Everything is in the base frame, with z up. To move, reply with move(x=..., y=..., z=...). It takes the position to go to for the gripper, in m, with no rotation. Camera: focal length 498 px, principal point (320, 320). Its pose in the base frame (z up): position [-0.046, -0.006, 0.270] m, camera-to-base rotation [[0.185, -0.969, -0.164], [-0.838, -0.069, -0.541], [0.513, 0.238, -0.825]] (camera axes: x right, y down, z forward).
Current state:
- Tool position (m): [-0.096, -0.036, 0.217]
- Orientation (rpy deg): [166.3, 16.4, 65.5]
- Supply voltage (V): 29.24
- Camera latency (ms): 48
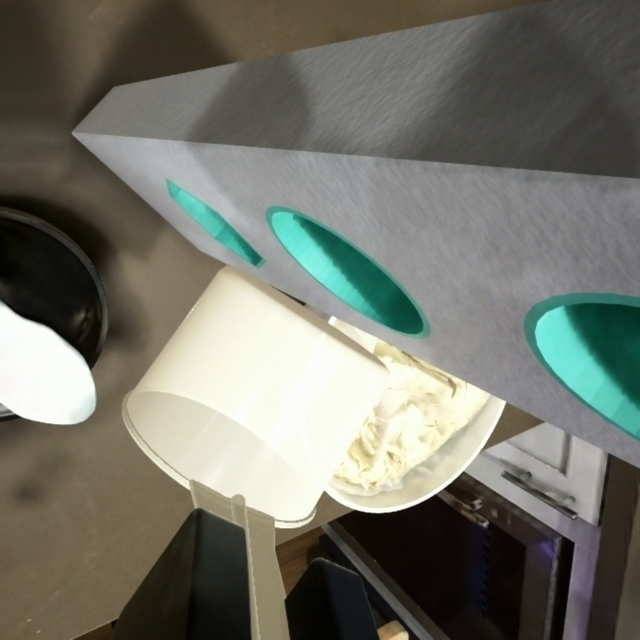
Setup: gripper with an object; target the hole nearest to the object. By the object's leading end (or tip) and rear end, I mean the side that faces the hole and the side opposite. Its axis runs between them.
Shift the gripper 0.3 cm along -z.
move(x=-0.096, y=-0.036, z=0.214)
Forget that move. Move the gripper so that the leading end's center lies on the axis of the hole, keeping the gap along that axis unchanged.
move(x=-0.100, y=-0.042, z=0.207)
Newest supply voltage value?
29.24 V
